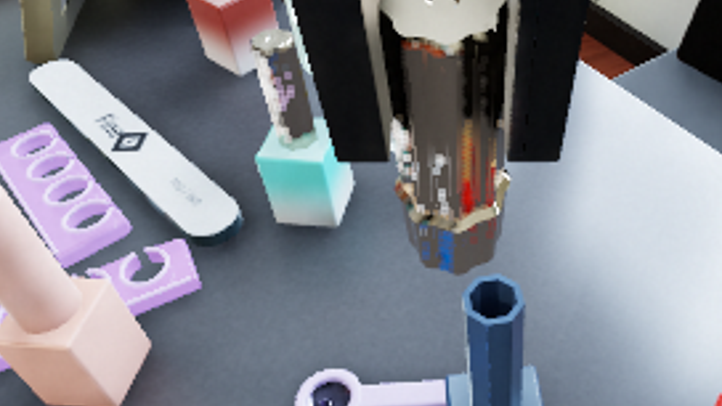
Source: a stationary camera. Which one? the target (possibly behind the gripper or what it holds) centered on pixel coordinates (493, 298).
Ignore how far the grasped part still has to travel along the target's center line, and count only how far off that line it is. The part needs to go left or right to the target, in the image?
Right

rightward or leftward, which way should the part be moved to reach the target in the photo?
rightward

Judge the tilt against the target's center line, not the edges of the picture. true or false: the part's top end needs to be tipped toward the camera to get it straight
false

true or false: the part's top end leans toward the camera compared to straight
true

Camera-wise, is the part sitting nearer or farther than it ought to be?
nearer

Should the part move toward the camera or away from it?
away

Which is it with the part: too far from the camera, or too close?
Too close to the camera, 5 mm.
